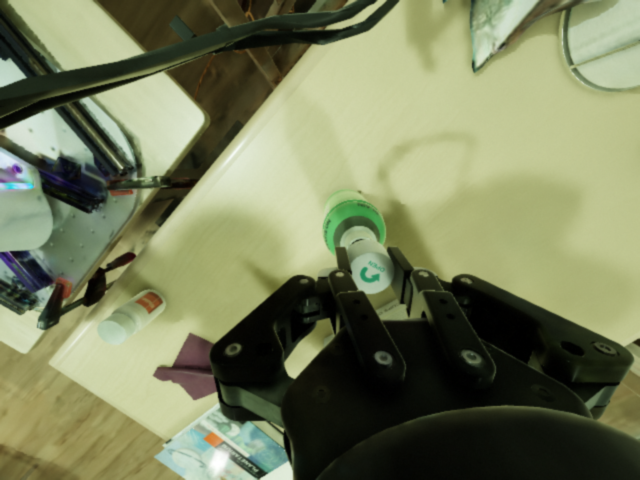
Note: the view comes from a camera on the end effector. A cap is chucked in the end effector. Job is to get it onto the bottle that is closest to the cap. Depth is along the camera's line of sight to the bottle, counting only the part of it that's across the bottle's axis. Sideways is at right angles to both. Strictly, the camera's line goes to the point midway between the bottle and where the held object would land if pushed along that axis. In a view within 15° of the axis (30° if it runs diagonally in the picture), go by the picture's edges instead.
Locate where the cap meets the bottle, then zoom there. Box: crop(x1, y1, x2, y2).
crop(310, 190, 410, 290)
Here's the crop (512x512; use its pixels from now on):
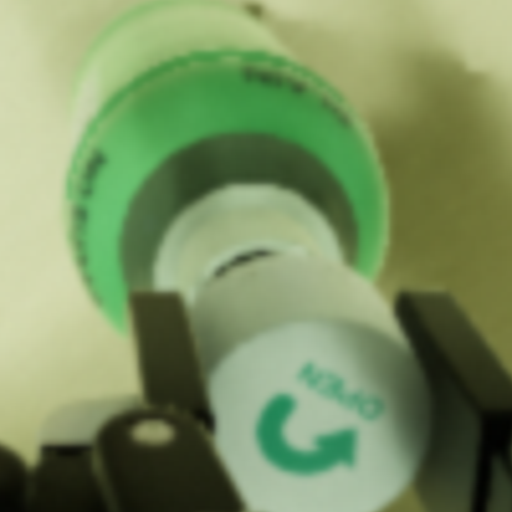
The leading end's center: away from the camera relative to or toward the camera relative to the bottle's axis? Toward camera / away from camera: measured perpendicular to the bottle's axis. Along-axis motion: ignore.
Toward
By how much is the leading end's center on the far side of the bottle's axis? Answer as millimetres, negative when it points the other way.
-4
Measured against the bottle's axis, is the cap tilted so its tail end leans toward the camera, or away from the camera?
Away
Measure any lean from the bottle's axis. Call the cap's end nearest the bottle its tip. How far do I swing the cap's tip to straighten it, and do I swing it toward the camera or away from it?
3.8°, away from the camera
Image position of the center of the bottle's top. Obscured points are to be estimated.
x=264, y=314
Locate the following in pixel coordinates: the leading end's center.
x=283, y=357
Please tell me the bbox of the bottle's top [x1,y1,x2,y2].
[185, 238, 344, 388]
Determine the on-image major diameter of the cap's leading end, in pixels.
228 px
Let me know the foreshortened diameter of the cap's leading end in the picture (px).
202 px
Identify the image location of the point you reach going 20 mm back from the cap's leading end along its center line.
x=311, y=427
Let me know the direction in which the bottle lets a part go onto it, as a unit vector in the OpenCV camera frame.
[0.03, -0.29, 0.96]
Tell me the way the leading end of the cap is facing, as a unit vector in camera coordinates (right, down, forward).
[0.01, -0.35, 0.94]
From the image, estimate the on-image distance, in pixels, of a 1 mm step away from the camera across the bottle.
5.9
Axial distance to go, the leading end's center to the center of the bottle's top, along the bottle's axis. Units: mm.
28 mm
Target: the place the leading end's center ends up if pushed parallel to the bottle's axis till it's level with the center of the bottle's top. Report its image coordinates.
x=257, y=292
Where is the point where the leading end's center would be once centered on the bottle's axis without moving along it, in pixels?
x=292, y=382
